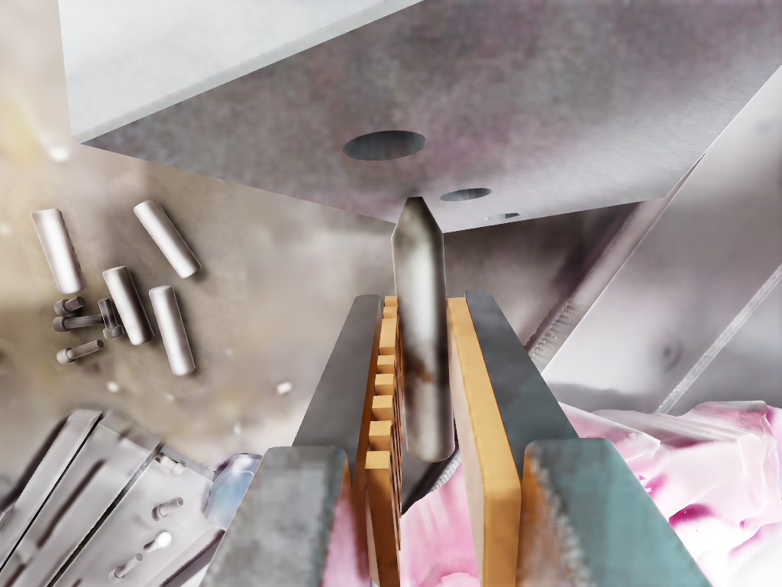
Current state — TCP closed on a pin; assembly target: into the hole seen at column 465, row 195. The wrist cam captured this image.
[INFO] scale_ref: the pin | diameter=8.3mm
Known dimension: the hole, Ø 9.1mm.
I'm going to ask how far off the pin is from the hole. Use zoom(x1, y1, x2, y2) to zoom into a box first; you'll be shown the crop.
zoom(280, 70, 610, 400)
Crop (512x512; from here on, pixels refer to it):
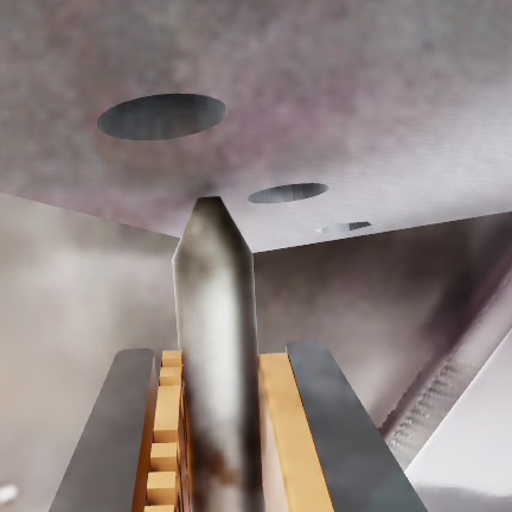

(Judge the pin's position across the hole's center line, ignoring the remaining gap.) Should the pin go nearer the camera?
No

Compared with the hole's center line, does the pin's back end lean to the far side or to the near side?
Far side

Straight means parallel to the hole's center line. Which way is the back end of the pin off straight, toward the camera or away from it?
Away from the camera, by 9°.

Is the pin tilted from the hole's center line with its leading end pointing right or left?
Right
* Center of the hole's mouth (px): (287, 193)
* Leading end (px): (208, 197)
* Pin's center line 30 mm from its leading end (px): (226, 476)
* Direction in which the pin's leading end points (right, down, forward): [-0.07, -0.98, -0.16]

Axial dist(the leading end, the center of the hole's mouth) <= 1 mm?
Yes
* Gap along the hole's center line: 0.9 mm
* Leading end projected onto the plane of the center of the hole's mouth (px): (207, 188)
